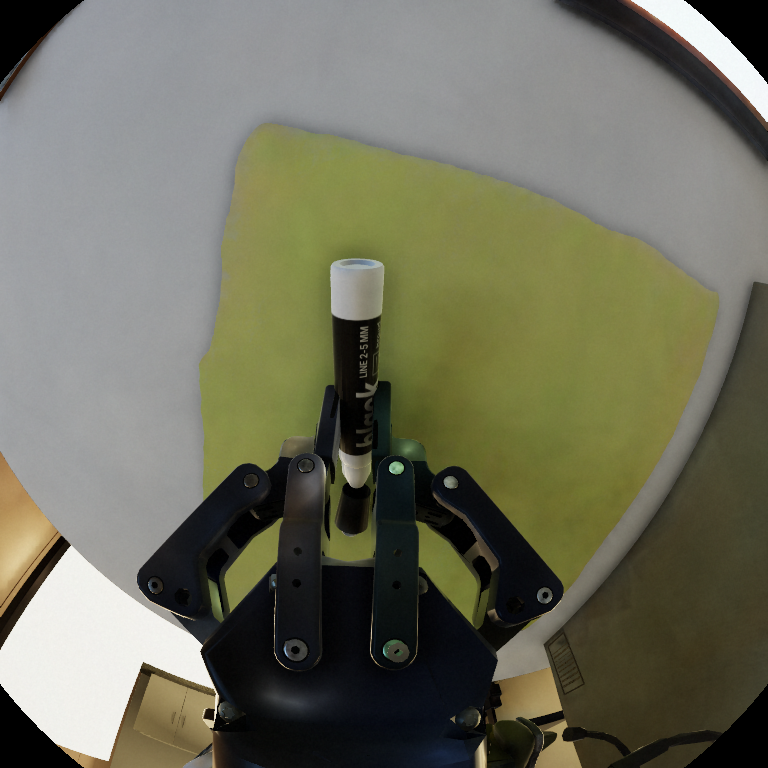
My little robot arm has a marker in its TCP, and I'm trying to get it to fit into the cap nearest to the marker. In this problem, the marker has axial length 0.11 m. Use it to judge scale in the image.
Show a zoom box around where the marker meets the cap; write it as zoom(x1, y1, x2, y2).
zoom(280, 390, 410, 520)
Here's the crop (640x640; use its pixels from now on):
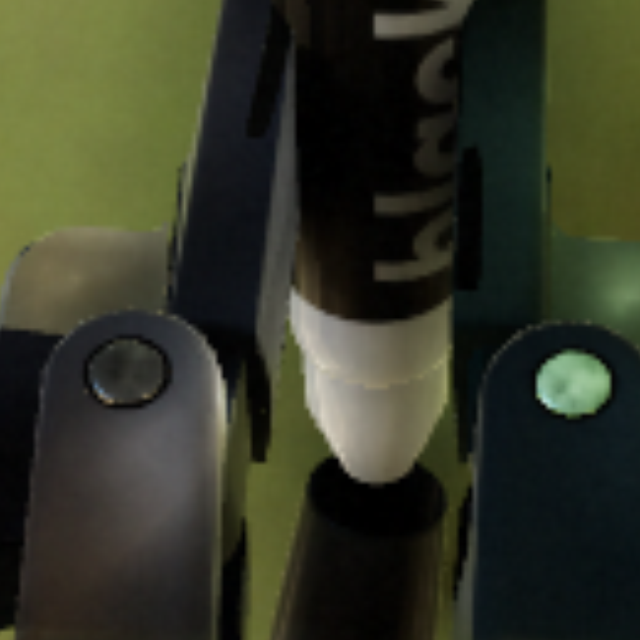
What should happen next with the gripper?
Swing the marker's back end 6° right and 14° farther from the camera, pivoting on its leading end. Shift the marker 1 mm right and 3 mm closer to the camera. Then slide it straight in.
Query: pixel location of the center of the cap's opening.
(376, 494)
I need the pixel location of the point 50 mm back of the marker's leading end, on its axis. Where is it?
(375, 75)
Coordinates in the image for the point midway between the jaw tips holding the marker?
(377, 37)
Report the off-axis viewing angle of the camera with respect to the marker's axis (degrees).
40°
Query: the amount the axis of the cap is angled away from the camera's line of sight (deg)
52°
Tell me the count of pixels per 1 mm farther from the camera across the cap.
5.7
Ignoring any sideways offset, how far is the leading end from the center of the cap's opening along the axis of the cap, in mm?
3 mm
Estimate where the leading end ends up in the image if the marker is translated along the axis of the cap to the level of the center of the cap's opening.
(373, 476)
